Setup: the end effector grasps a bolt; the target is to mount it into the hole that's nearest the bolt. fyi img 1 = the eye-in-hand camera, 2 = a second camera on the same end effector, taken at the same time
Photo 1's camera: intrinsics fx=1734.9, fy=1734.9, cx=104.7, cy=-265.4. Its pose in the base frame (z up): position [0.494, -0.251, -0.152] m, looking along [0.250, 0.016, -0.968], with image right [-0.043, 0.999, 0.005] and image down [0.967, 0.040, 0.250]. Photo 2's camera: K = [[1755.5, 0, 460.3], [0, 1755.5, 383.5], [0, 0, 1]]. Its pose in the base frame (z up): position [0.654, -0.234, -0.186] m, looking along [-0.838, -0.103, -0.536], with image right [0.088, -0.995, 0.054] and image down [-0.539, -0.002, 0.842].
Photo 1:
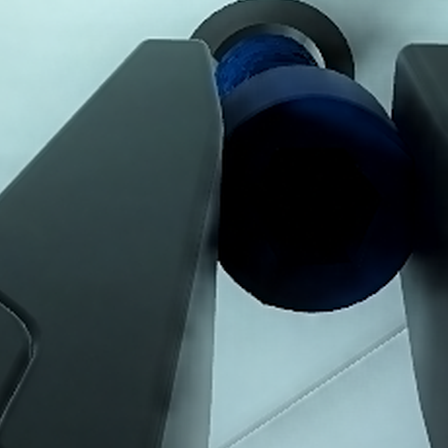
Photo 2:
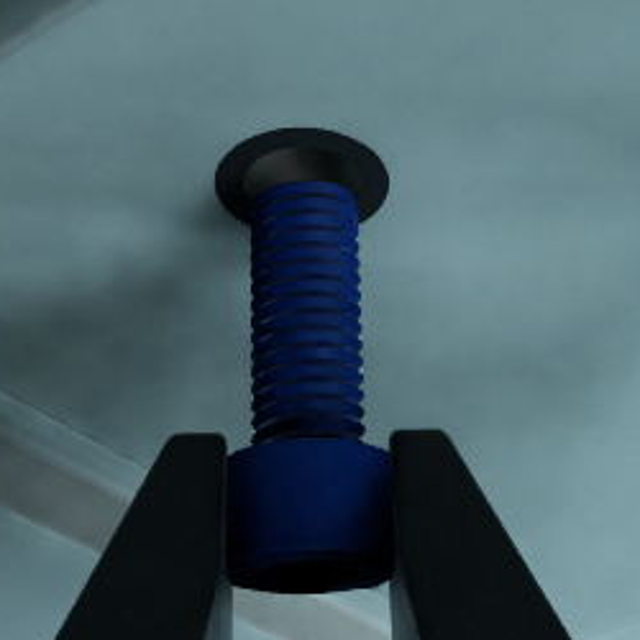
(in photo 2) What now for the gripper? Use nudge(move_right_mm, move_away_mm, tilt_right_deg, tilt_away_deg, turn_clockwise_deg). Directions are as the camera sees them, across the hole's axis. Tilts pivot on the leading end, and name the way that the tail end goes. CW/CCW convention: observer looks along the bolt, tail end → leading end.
nudge(-0.1, -0.2, -1, -12, 0)

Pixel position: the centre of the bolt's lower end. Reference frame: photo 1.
(267, 86)

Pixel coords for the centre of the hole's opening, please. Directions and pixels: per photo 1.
(266, 78)

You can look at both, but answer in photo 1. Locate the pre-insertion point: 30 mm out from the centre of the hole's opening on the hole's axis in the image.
(316, 309)

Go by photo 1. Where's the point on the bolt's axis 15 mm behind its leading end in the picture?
(288, 142)

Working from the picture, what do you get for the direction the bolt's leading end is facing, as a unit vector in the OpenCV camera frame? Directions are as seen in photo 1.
[0.00, -0.04, 1.00]

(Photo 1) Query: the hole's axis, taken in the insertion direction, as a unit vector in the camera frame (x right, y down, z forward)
[-0.01, -0.25, 0.97]

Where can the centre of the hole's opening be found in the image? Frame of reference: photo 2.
(302, 185)

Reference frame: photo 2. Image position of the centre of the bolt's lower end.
(304, 204)

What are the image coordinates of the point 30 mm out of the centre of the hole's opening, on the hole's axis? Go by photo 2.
(304, 539)

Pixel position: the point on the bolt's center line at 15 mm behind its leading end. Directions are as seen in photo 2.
(307, 393)

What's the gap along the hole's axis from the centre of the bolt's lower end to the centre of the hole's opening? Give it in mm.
1.7 mm

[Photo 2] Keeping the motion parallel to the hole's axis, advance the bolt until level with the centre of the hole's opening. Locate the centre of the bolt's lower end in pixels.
(304, 186)

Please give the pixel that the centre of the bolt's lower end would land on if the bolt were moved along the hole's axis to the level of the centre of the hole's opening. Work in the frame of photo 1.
(264, 76)
